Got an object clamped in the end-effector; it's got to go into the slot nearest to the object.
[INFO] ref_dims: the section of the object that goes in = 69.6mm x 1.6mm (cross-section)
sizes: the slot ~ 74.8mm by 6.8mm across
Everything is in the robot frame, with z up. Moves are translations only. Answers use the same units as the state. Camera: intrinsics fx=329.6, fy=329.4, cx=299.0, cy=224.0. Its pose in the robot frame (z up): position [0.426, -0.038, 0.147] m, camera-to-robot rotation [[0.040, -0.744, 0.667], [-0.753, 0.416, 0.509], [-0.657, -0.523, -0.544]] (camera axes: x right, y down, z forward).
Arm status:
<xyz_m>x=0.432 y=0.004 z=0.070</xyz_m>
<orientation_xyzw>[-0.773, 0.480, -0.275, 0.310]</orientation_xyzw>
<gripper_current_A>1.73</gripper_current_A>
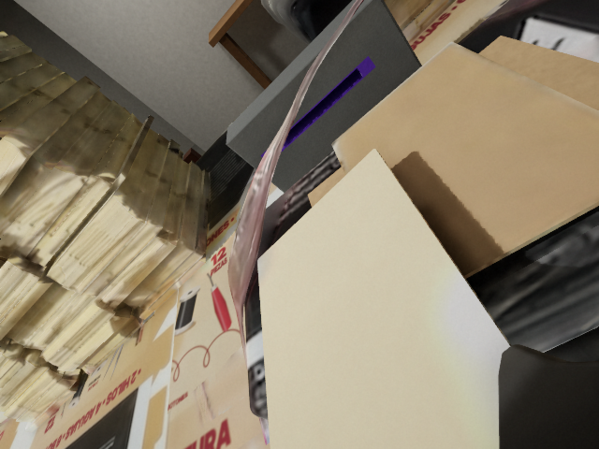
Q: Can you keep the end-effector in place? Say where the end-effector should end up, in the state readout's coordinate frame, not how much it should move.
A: x=0.432 y=0.004 z=0.070
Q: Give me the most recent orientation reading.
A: [-0.773, 0.480, -0.275, 0.310]
